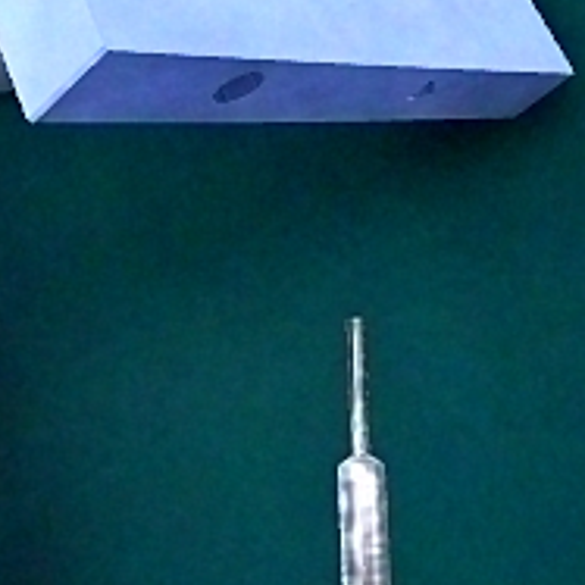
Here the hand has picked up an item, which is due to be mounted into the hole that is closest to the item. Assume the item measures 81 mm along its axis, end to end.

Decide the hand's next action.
Swing the item's rear end 25° right, pivoting on its leading end. Then guide it straight in.
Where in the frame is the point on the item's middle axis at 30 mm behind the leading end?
(365, 552)
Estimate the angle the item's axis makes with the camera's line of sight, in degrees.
80°
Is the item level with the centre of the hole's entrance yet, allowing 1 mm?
No
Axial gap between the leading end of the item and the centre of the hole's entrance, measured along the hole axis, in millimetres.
34.8 mm
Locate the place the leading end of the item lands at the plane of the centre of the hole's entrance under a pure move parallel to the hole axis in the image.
(240, 87)
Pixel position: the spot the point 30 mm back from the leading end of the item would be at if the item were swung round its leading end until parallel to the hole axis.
(467, 525)
